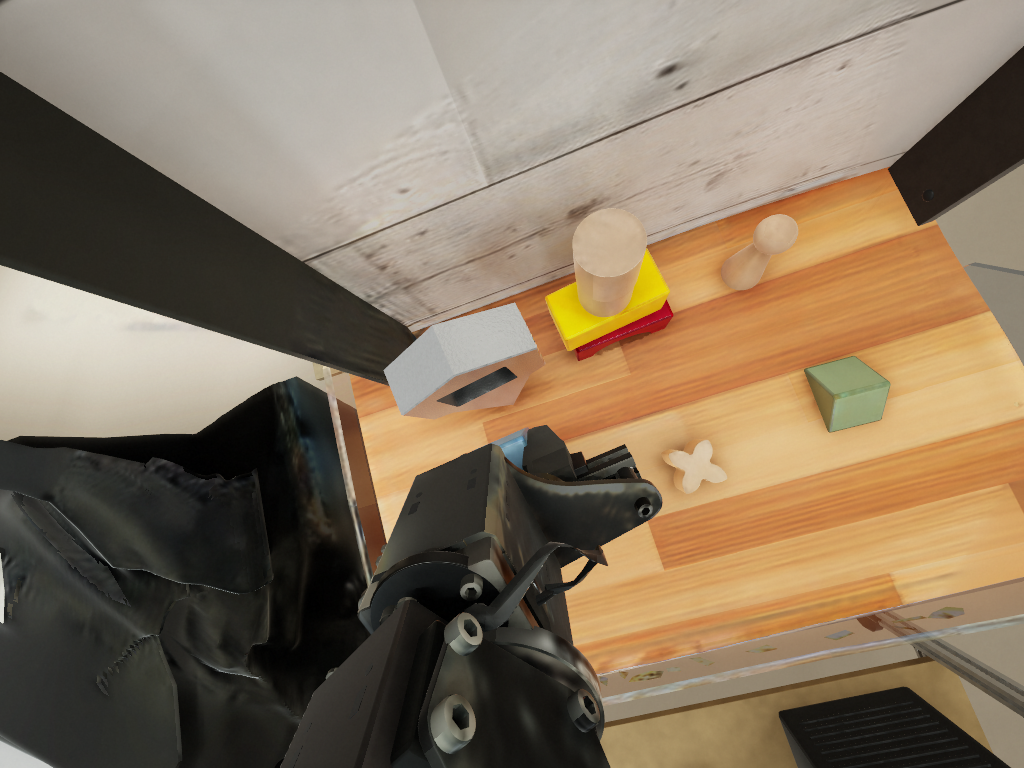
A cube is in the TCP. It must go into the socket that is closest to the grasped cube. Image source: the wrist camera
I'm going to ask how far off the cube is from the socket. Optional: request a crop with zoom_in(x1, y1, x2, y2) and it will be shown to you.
zoom_in(350, 300, 560, 510)
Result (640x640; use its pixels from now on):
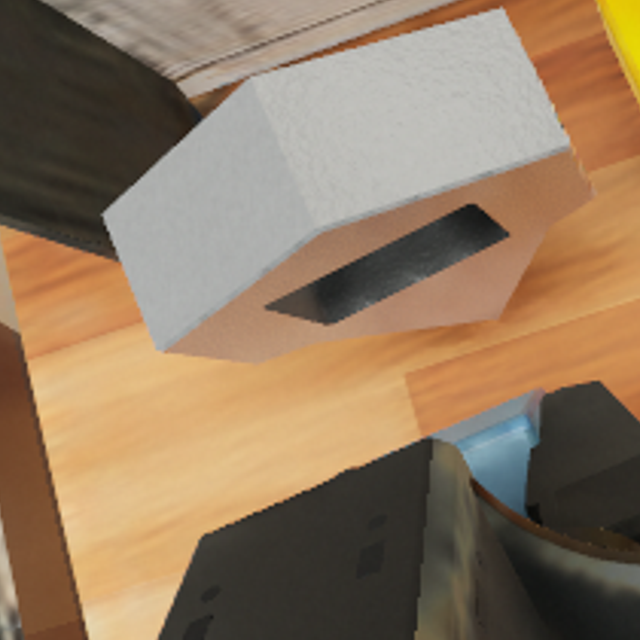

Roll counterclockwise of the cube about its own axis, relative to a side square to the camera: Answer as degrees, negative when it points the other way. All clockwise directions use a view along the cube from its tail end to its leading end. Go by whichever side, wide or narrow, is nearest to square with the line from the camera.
13

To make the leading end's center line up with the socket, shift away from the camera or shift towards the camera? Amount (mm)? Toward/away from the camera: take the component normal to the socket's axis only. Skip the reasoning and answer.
Away, 4.9 mm

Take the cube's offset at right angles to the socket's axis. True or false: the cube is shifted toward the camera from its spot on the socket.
True

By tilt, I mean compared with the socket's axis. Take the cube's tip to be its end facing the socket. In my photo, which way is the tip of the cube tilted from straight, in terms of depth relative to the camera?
Toward the camera

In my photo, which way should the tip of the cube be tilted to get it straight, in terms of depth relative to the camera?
Away from the camera
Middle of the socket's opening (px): (395, 269)
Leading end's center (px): (440, 436)
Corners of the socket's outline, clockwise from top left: (259, 308), (473, 200), (512, 235), (329, 326)
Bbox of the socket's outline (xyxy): [259, 200, 512, 326]
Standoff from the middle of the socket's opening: 26.7 mm
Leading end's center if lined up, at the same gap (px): (466, 428)
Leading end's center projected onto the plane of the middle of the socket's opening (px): (368, 273)
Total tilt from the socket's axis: 11 degrees
